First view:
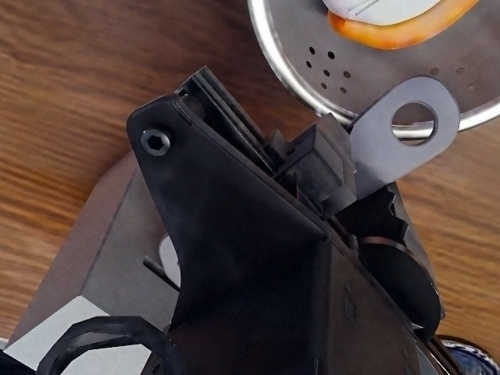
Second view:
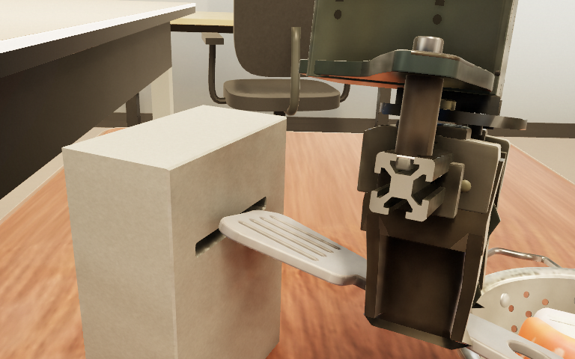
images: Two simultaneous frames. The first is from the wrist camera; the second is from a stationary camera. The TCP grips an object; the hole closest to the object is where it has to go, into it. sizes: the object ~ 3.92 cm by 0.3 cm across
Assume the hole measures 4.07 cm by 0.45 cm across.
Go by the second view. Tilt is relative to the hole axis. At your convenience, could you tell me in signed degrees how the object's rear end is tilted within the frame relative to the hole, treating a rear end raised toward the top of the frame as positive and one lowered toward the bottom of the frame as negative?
-12°

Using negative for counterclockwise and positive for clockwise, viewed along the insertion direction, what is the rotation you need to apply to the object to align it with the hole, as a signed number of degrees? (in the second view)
-17°

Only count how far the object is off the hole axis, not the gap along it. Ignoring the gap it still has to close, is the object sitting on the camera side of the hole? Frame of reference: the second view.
No

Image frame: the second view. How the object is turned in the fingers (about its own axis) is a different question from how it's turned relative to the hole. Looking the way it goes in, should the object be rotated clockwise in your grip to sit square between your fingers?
No

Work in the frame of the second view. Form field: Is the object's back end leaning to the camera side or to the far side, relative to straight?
The back end leans 4° to the far side.

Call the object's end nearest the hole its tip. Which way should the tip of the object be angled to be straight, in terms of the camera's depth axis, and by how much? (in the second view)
Away from the camera, 4°

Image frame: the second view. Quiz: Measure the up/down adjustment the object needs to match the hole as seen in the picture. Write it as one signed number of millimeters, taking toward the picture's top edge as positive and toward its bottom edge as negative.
-2.8 mm
